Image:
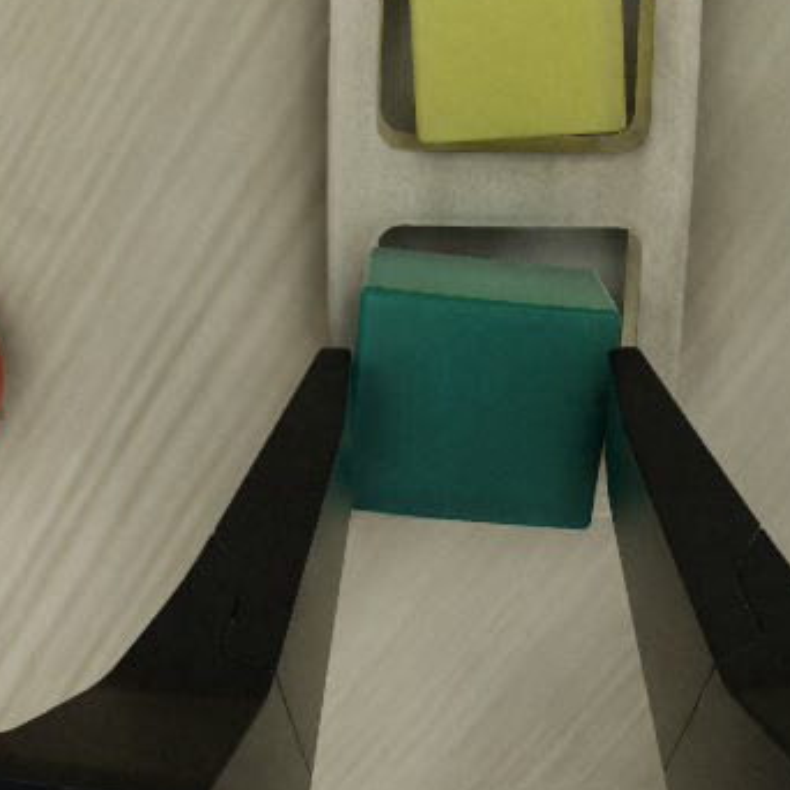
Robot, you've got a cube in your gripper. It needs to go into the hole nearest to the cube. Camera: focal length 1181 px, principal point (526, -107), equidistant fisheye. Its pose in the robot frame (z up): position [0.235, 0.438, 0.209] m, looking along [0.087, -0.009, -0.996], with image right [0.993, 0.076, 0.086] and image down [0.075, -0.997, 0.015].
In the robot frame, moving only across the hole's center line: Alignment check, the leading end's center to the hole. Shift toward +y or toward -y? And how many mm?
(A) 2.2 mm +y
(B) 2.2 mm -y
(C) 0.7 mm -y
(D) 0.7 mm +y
D
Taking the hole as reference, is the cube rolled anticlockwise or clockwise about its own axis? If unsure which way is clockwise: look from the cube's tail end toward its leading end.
Clockwise
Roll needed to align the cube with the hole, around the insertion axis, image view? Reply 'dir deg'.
ccw 5
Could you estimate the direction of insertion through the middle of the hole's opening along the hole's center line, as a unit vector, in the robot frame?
[0.00, 0.00, -1.00]
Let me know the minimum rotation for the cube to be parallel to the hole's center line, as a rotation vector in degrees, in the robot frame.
[5, 1, 0]
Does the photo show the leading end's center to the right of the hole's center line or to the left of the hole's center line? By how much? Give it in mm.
5.3 mm left
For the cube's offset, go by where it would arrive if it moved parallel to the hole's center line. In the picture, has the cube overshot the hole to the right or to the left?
It has overshot to the left.
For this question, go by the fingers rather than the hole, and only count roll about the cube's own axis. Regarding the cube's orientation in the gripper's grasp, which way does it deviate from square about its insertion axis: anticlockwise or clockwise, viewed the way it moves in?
Clockwise
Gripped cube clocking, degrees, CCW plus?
-6°
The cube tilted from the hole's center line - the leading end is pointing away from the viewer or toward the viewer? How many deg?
5° away
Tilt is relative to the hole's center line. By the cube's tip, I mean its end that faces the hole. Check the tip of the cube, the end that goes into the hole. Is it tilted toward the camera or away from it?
Away from it
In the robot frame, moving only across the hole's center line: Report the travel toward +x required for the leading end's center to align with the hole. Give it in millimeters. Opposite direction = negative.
5.2
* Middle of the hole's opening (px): (506, 348)
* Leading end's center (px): (472, 358)
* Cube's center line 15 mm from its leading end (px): (476, 392)
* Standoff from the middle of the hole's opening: 2.9 mm
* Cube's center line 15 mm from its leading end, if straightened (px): (476, 400)
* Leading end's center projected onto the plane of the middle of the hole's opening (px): (471, 351)
